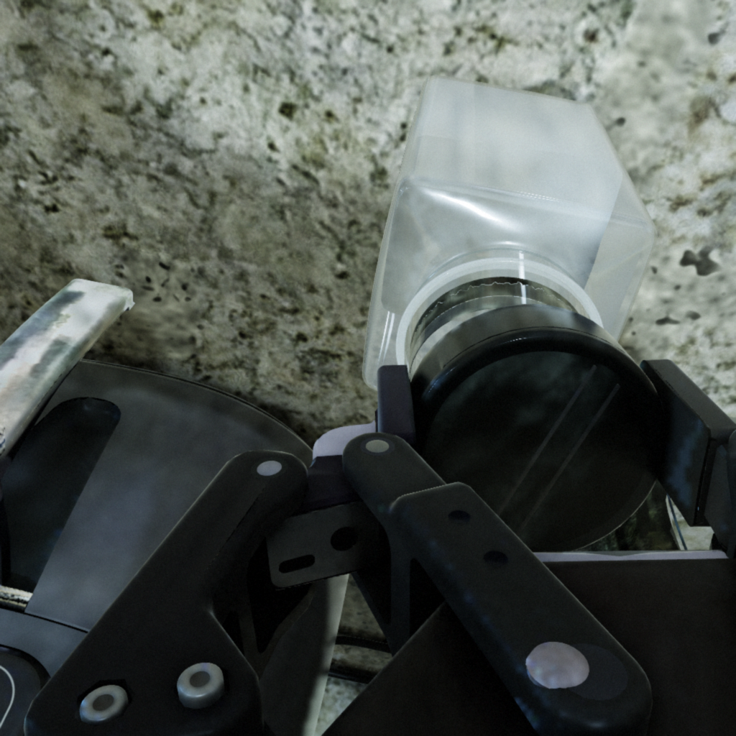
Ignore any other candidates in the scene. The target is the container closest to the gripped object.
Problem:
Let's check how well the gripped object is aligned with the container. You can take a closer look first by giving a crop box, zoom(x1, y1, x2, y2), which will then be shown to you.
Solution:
zoom(240, 270, 650, 680)
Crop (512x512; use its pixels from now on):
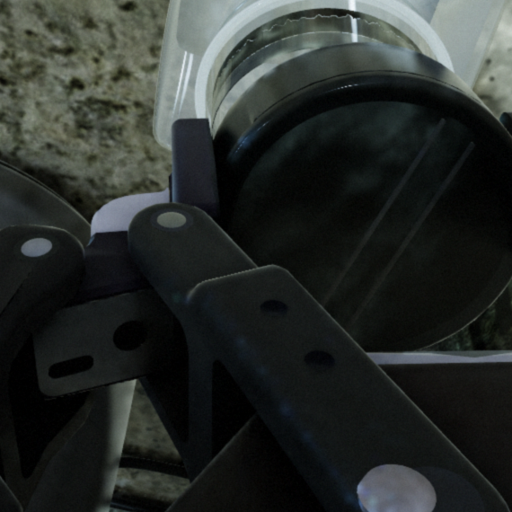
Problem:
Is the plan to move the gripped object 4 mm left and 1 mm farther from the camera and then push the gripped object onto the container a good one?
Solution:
Not yet. Swing the gripped object's rear end 7.9° left and 11.3° farther from the camera, pivoting on its leading end. Then make that move, and guide it straight on.
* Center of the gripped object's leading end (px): (349, 179)
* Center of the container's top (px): (324, 146)
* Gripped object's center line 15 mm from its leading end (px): (365, 217)
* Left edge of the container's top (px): (204, 152)
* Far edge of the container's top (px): (331, 237)
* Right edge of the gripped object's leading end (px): (497, 163)
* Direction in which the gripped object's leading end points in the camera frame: [0.02, -0.38, 0.92]
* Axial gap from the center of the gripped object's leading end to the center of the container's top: 13 mm
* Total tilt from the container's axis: 13.7°
